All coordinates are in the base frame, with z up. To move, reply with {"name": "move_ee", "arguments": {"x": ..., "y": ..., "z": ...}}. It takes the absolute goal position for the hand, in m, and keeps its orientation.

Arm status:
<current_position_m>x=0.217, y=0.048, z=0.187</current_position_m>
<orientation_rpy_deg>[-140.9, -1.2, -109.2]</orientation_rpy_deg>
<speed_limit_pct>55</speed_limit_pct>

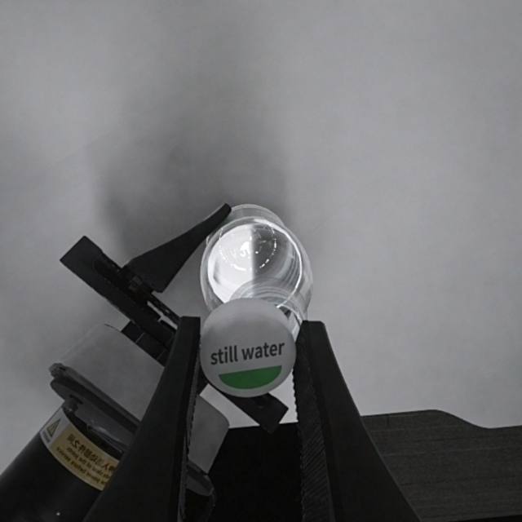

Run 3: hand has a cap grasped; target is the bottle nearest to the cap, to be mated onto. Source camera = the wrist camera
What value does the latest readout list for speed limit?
55%
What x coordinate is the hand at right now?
0.217
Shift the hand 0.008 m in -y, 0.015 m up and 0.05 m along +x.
{"name": "move_ee", "arguments": {"x": 0.267, "y": 0.040, "z": 0.202}}
